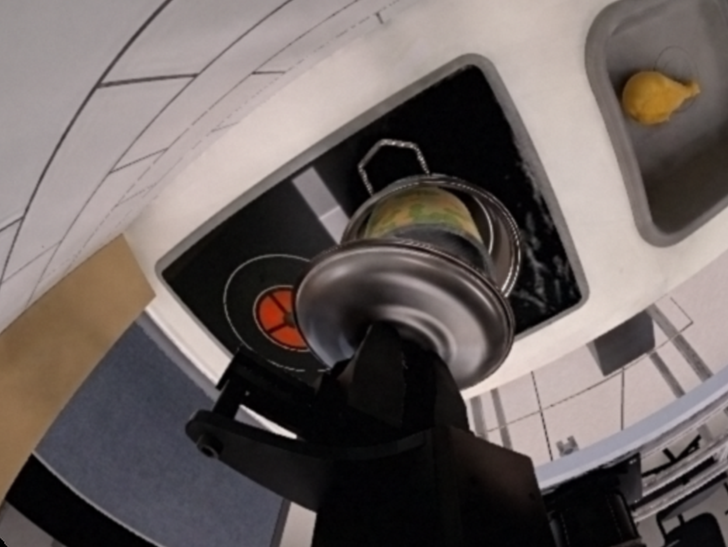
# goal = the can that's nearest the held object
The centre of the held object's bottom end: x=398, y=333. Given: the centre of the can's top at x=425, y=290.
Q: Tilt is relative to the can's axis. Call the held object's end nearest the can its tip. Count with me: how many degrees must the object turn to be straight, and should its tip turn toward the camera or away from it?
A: 6.4 degrees, away from the camera.
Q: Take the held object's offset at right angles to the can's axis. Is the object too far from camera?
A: Yes
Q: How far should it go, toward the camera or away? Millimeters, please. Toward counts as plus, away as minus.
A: +2.0 mm
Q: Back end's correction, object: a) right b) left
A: a
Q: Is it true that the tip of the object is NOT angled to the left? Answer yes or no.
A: yes
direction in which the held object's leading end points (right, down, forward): [0.16, -0.49, 0.86]
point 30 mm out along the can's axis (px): x=429, y=333
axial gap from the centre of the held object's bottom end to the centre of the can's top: 27.0 mm
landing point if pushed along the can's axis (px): x=399, y=294
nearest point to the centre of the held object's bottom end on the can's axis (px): x=428, y=328
